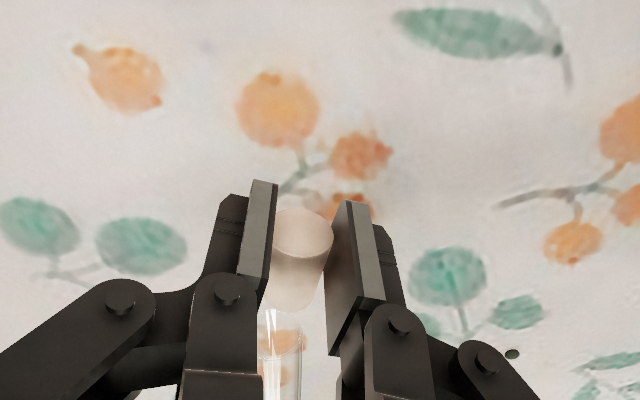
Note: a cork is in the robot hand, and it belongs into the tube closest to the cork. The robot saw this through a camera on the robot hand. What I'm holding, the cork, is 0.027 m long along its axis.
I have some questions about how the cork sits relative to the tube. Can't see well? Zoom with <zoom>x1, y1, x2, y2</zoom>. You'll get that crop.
<zoom>190, 160, 420, 390</zoom>
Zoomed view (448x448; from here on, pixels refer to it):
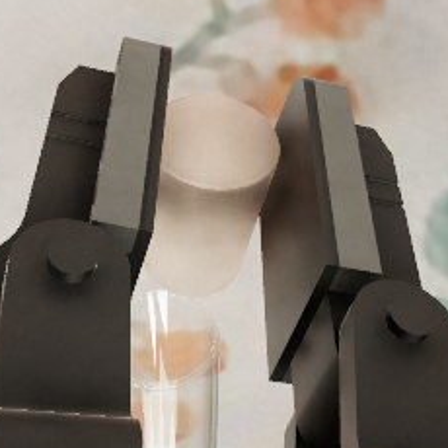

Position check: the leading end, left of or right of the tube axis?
right

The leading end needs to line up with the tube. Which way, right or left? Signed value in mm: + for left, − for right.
5.1

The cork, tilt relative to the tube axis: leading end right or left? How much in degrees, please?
left, 6.3°

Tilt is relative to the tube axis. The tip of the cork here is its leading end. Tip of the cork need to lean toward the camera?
Yes

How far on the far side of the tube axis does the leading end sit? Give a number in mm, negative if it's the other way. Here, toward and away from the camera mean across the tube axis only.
7.4

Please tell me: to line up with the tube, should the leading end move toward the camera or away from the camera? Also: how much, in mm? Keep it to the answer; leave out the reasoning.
toward, 7.4 mm
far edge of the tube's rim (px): (159, 293)
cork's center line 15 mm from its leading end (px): (202, 195)
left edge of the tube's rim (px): (104, 336)
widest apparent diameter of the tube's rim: 110 px
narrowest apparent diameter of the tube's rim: 86 px
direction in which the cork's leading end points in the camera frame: [-0.16, 0.74, 0.65]
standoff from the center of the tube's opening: 9.6 mm
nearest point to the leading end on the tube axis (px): (158, 293)
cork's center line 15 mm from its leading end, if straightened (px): (191, 187)
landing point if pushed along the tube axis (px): (190, 298)
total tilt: 8.7°
